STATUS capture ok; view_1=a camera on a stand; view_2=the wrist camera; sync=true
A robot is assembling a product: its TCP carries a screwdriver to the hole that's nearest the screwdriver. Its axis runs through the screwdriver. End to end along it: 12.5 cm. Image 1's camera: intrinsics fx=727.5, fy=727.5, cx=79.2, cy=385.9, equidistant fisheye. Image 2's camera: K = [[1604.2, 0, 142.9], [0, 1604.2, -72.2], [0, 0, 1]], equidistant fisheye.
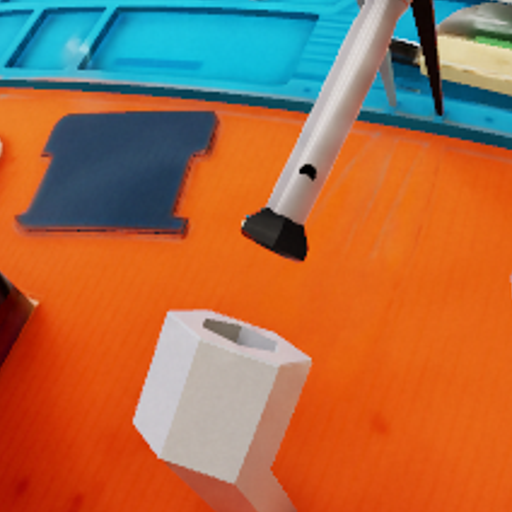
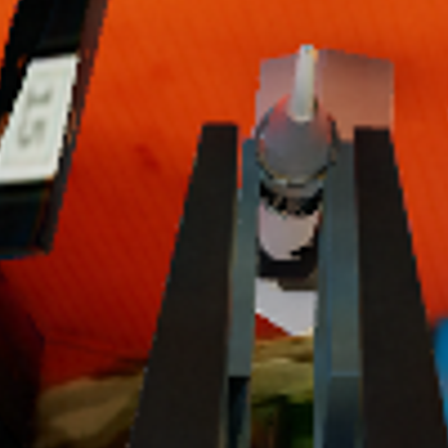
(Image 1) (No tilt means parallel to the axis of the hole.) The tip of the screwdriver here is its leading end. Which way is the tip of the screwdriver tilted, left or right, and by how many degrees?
Left, 8 degrees
